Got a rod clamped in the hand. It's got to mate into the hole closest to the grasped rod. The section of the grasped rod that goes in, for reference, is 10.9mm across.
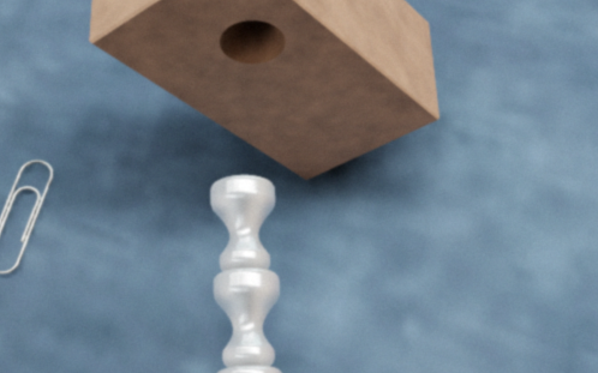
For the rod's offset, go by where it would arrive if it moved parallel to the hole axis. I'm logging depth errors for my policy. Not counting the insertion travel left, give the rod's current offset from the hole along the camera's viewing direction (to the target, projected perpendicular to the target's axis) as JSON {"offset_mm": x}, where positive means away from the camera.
{"offset_mm": 4.5}
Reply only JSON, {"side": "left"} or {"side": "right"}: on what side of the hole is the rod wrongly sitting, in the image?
{"side": "left"}
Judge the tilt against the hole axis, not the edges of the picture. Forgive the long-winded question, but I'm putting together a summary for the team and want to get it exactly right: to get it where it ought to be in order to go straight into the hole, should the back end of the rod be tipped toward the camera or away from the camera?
Toward
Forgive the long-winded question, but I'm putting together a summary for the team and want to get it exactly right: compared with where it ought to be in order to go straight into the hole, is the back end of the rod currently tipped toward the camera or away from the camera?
Away
